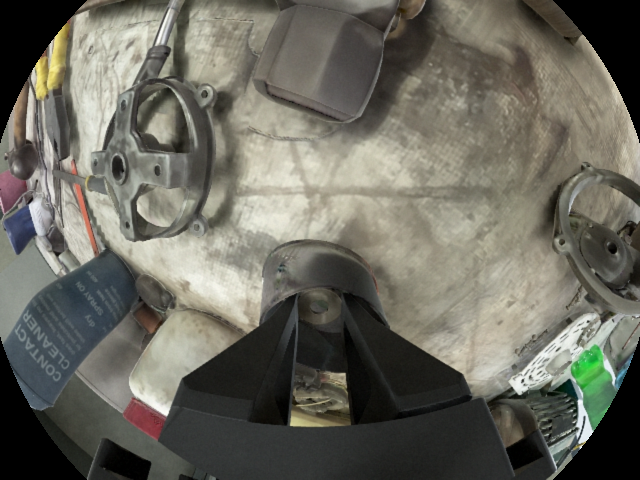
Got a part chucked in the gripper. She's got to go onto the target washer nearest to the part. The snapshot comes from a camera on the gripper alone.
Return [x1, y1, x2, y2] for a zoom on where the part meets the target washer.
[270, 210, 400, 340]
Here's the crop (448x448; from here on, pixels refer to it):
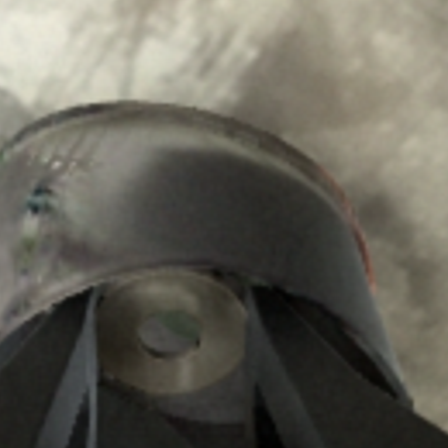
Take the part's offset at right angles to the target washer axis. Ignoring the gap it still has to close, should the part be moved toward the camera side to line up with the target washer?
No
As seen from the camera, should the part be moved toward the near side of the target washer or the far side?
far
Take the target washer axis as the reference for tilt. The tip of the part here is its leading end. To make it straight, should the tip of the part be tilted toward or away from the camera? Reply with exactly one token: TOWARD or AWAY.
TOWARD
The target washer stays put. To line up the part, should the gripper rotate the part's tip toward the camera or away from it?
Rotate the tip 9° toward the camera.
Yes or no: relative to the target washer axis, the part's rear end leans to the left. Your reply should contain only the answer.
No
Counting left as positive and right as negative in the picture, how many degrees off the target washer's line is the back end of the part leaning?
-9°
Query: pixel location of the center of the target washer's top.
[214, 295]
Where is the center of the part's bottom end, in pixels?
[170, 328]
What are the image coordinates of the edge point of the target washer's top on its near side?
[226, 239]
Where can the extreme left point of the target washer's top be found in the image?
[141, 282]
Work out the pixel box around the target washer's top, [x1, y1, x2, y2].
[141, 238, 289, 346]
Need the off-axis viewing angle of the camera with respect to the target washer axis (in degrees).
43°
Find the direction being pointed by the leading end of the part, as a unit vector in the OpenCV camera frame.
[-0.02, -0.37, 0.93]
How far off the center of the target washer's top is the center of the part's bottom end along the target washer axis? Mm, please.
21.4 mm
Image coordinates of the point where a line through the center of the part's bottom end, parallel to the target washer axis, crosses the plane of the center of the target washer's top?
[189, 238]
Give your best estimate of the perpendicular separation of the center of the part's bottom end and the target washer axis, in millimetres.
13.5 mm
